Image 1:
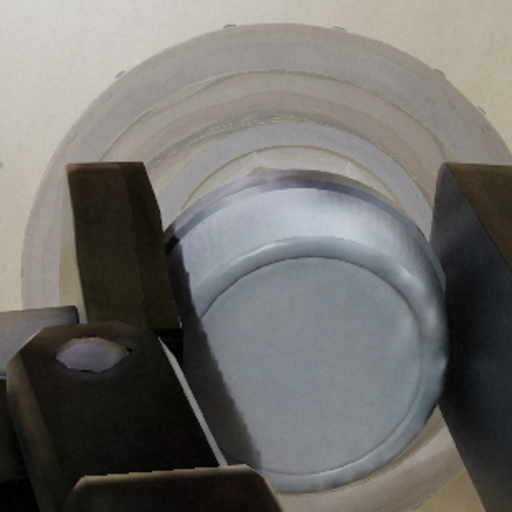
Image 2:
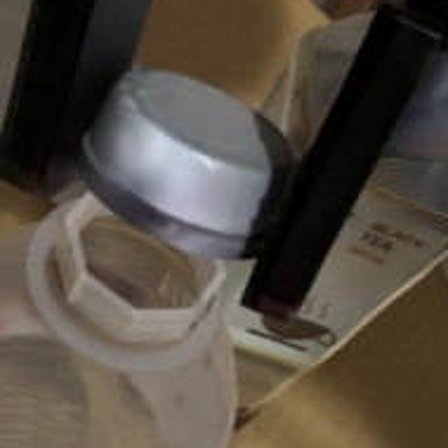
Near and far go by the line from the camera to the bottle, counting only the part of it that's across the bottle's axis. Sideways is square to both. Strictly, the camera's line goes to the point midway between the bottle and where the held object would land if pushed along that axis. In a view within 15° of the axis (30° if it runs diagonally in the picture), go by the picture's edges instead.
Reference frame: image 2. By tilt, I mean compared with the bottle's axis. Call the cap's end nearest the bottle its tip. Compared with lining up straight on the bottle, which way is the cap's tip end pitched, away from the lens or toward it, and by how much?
Toward the lens, 23°
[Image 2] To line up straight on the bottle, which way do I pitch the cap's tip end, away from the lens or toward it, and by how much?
Away from the lens, 23°
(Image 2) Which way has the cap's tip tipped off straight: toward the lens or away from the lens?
Toward the lens, by 23°.
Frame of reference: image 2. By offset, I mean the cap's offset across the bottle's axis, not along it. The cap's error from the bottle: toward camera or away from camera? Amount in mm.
Away from camera, 5 mm.
